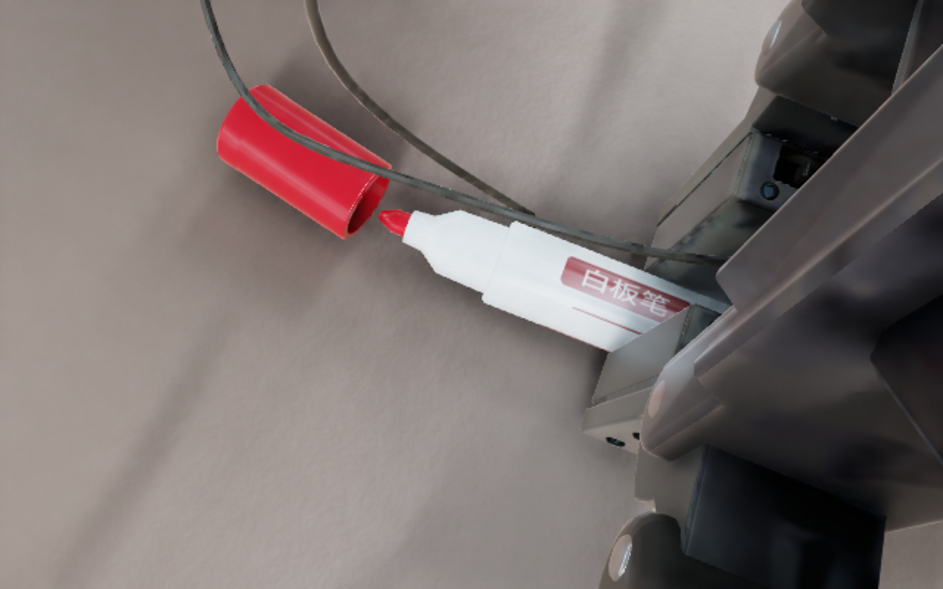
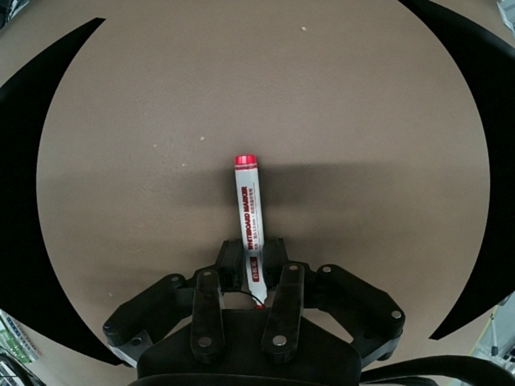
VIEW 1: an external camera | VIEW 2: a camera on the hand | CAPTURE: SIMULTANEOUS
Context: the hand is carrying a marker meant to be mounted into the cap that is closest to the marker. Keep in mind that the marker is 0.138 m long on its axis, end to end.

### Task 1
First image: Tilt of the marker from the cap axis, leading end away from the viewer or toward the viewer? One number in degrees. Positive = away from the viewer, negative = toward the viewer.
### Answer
-2

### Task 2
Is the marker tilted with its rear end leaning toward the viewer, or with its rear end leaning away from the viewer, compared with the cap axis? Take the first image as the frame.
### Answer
Away

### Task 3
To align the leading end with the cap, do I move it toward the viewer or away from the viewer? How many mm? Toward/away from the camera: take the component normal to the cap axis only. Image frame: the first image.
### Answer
Toward, 1.7 mm

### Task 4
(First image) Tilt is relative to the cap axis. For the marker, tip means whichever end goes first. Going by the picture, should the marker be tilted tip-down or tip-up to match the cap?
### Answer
tip-up

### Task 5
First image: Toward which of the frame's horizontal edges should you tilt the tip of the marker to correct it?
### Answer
Toward the top edge
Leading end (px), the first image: (380, 214)
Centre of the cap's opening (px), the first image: (368, 203)
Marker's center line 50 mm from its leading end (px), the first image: (624, 311)
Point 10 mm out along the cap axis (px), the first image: (412, 231)
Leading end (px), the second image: (260, 307)
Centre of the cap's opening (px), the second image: (260, 311)
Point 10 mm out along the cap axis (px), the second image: (261, 303)
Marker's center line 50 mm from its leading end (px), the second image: (255, 262)
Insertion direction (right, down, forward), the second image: [-0.11, 0.98, 0.17]
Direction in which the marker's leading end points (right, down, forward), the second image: [0.09, 0.98, 0.19]
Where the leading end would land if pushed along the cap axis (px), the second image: (260, 309)
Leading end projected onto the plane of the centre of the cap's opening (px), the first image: (368, 207)

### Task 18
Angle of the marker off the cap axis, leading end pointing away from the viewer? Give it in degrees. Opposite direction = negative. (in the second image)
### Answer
2
